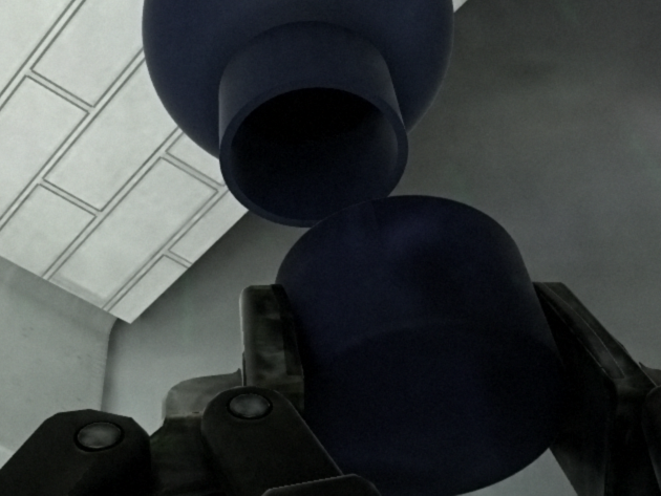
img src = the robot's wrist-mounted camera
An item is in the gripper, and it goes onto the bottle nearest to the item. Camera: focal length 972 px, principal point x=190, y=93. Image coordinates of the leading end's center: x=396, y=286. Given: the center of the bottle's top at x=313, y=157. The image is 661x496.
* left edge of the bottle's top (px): x=220, y=172
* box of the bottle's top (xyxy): [220, 79, 407, 227]
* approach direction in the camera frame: [0.02, -0.56, 0.83]
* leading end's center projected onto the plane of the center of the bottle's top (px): x=373, y=179
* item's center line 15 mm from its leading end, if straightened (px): x=411, y=354
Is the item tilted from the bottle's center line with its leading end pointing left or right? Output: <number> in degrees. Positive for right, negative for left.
-1
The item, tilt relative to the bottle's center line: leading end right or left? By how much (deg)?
1° left
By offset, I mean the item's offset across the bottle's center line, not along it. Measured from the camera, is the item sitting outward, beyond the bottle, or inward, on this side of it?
Outward
